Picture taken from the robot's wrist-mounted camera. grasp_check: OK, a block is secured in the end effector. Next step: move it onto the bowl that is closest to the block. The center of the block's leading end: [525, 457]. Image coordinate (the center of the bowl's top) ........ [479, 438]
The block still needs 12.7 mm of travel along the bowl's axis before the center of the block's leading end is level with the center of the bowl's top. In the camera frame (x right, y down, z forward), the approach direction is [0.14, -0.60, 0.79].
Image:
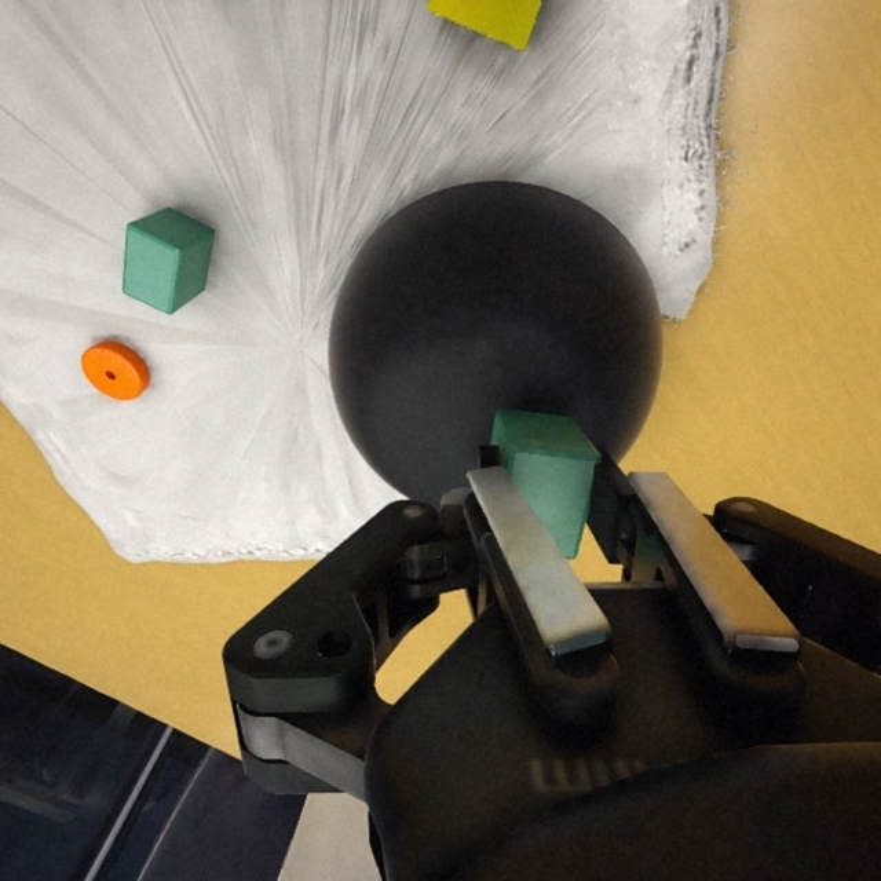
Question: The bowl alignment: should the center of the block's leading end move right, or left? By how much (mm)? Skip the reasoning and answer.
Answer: 18.4 mm left

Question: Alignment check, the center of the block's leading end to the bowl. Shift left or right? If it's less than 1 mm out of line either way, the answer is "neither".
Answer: Left

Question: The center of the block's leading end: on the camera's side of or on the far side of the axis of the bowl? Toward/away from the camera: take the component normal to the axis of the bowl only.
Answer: Camera's side

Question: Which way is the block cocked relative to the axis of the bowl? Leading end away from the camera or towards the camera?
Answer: Away
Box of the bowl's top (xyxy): [372, 335, 594, 516]
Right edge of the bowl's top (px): [594, 445]
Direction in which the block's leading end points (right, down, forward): [0.01, -0.34, 0.94]
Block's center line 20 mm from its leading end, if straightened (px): [524, 492]
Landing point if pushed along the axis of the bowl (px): [525, 437]
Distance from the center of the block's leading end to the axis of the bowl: 18.5 mm
